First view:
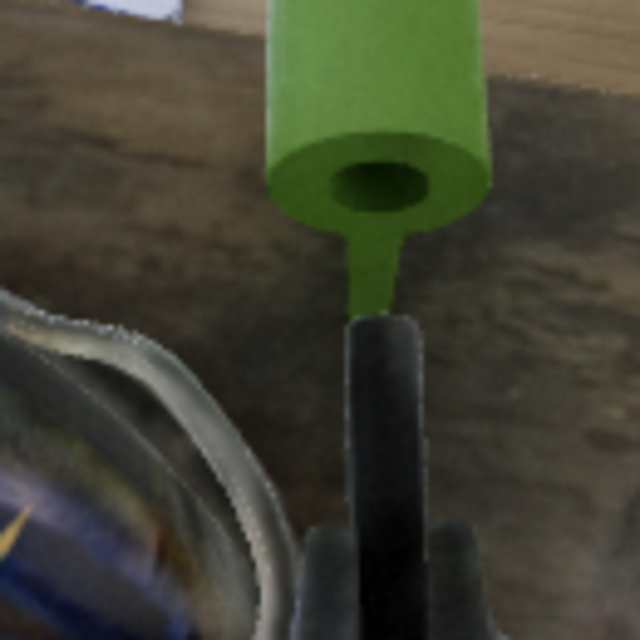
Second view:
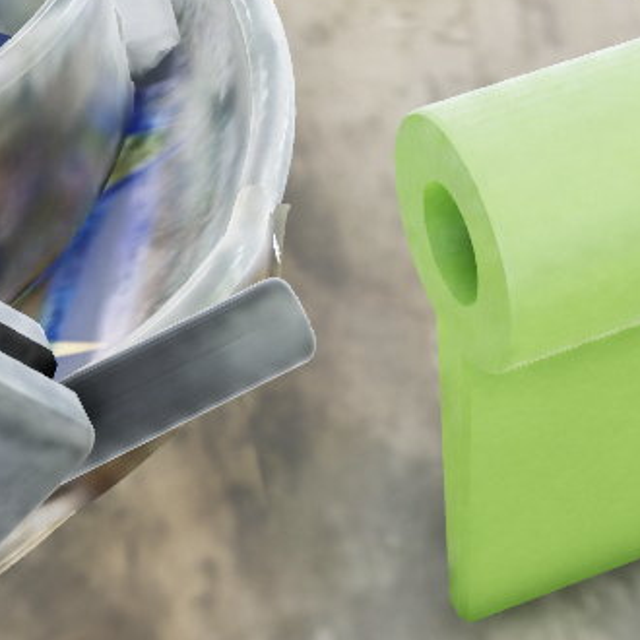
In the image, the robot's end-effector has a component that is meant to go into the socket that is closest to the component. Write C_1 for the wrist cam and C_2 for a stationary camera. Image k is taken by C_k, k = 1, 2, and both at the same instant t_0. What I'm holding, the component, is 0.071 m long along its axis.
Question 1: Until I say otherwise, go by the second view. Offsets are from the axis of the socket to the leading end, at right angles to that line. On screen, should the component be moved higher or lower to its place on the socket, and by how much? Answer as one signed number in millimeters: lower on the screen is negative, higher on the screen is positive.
+2 mm
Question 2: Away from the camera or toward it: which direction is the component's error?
Away from the camera.
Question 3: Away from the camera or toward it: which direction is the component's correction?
Toward the camera.
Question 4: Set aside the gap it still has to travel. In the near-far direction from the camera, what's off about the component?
It's too far from the camera.
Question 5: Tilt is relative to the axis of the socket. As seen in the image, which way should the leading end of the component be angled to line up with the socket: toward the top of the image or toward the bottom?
bottom
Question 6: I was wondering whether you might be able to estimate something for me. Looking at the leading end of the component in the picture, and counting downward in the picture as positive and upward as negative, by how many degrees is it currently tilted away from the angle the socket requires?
-7.7°
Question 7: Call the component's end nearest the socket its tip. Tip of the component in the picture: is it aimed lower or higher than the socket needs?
higher
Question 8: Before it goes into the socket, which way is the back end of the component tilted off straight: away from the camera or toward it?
The back end is tilted 7.0° away from the camera.
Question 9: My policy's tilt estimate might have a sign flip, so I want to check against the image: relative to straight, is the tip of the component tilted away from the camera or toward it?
The tip is tilted toward the camera.
